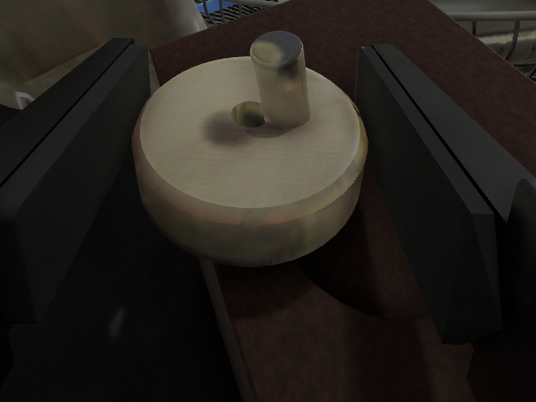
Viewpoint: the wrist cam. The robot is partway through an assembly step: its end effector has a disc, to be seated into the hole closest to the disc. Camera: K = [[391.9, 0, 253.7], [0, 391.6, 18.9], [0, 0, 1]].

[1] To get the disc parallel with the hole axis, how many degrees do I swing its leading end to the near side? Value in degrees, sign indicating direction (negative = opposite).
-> -15

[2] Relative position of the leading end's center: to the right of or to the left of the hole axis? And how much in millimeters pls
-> 24.1 mm left

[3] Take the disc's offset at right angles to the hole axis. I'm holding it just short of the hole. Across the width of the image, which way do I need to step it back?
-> To the right.

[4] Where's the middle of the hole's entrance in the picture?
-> (375, 186)

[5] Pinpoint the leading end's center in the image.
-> (249, 163)

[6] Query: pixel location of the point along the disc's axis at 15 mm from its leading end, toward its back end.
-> (250, 101)

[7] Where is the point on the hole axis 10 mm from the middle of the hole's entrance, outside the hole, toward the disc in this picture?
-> (381, 160)

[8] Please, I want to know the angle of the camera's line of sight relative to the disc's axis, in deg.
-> 43

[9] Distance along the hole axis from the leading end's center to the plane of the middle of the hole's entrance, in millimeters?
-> 7.3 mm

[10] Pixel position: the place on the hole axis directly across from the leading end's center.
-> (379, 168)

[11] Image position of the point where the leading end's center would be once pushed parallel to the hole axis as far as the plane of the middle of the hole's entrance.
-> (253, 181)
